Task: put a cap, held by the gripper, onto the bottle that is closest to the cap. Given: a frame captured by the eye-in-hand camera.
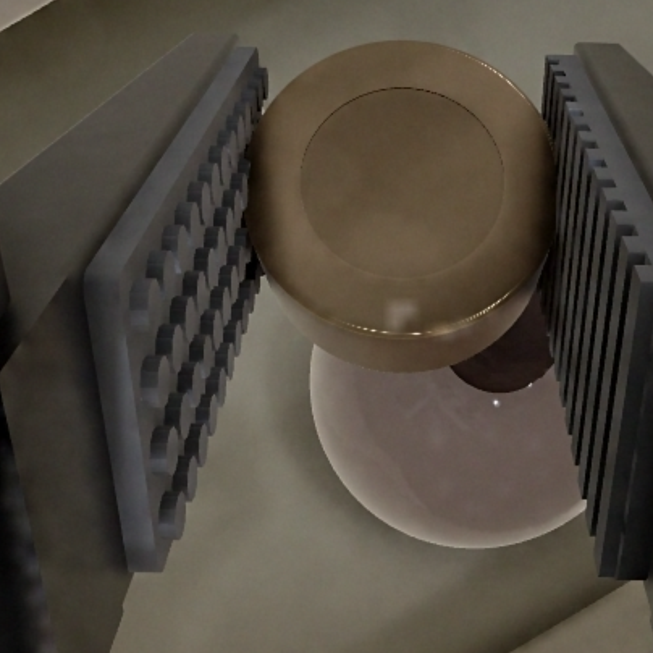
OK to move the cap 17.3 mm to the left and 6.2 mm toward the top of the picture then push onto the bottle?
Not yet. That move goes the wrong way. Swing the cap's top 4 degrees toward the bottom of the picture, pivoting on its bottom. Shift the cap 17.3 mm to the right and 6.2 mm toward the top of the picture. Then guide it straight on.
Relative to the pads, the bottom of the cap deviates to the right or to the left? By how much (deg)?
0 degrees
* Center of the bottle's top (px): (513, 303)
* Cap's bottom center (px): (403, 237)
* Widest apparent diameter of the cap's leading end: 282 px
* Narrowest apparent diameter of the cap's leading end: 264 px
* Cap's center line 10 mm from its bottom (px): (402, 200)
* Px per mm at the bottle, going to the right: 6.2
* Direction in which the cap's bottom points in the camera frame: [-0.02, 0.24, 0.97]
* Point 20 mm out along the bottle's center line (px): (527, 272)
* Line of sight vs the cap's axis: 21 degrees
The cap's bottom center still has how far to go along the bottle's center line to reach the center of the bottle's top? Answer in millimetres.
Hard to tell when looking along the axis: roughly 46 to 64 mm. A look from the side would help.
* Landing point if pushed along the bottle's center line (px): (405, 340)
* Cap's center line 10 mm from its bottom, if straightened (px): (402, 207)
